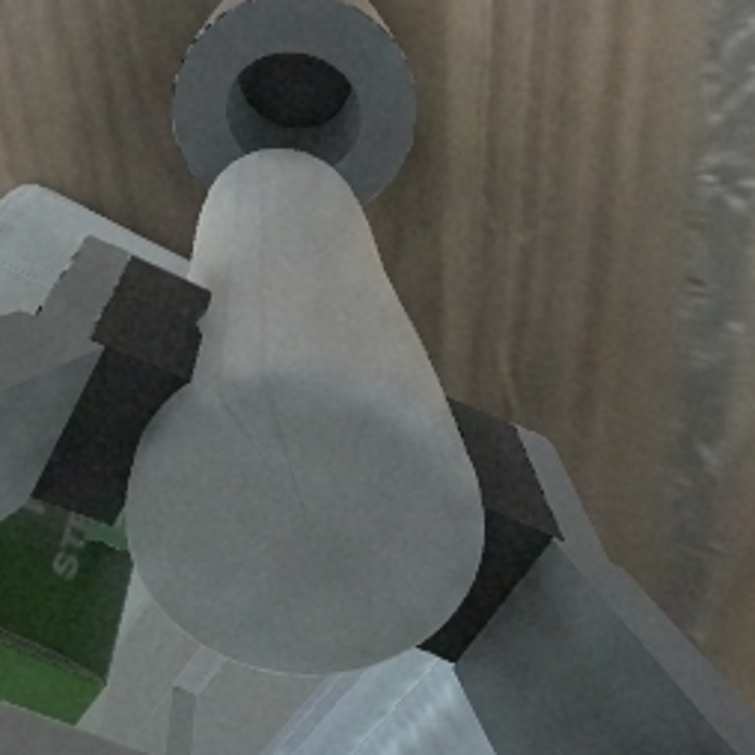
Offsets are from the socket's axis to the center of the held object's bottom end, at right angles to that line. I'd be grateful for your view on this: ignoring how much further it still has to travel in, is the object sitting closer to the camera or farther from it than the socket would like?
farther
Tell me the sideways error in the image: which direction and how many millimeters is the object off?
Left, 1.6 mm
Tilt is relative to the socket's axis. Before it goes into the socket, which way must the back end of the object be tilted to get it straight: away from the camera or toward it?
The back end must be tilted 8.4° away from the camera.
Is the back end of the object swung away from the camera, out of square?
No
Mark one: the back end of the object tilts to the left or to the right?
right
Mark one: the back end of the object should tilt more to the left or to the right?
left
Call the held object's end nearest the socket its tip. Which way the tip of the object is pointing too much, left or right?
It points too much to the left.
